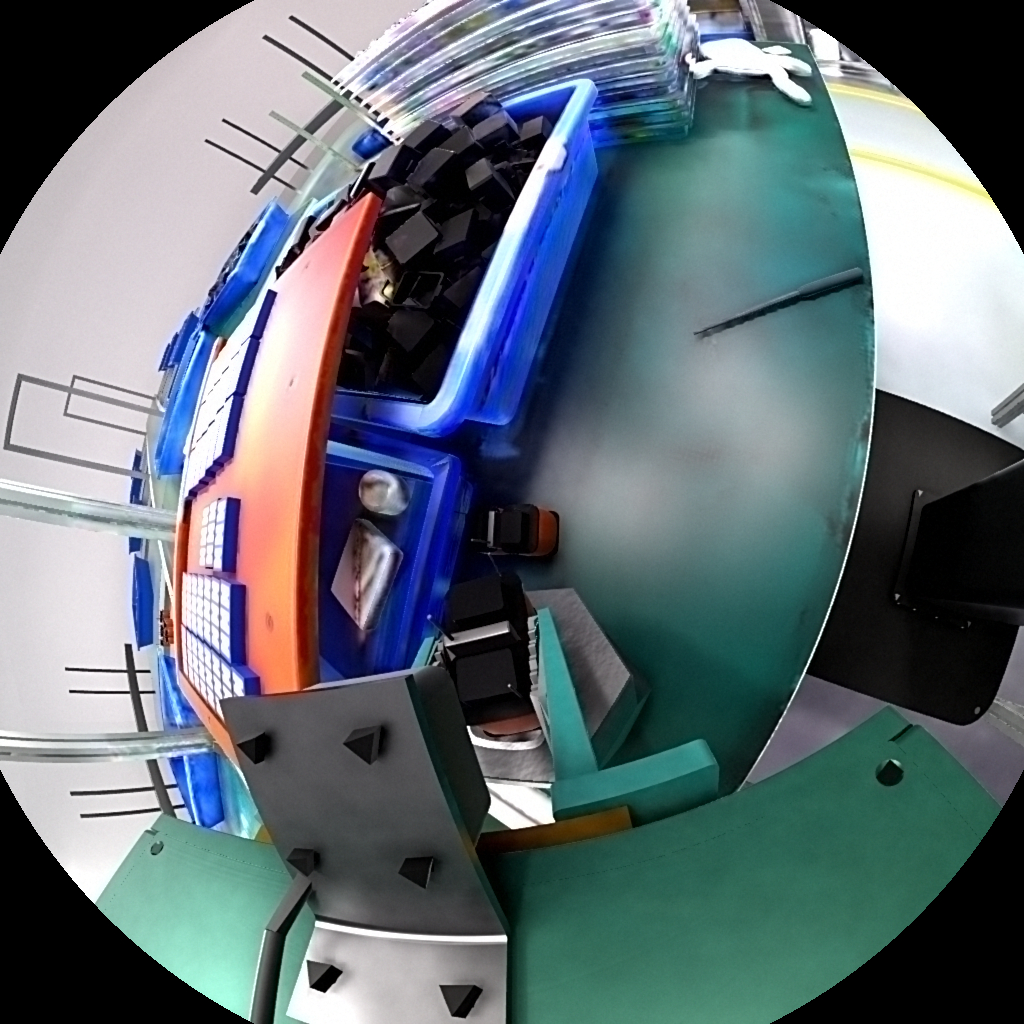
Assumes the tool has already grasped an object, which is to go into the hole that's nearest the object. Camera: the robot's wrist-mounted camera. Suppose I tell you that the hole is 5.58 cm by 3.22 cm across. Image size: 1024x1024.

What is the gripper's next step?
Tilt the object's back end 3.0 degrees left and 3.1 degrees up in the image, pivoting on its leading end. Turn it 15.1 degrees clockwise, as seen from its back end. Move the object 4.0 mm left and 0.6 mm up in the image. Then guide it straight in.
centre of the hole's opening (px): (511, 678)
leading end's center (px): (511, 669)
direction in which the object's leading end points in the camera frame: [0.26, 0.63, 0.73]
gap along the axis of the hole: 11.5 mm
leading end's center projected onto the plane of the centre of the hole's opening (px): (520, 678)
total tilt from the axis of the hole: 4.4 degrees
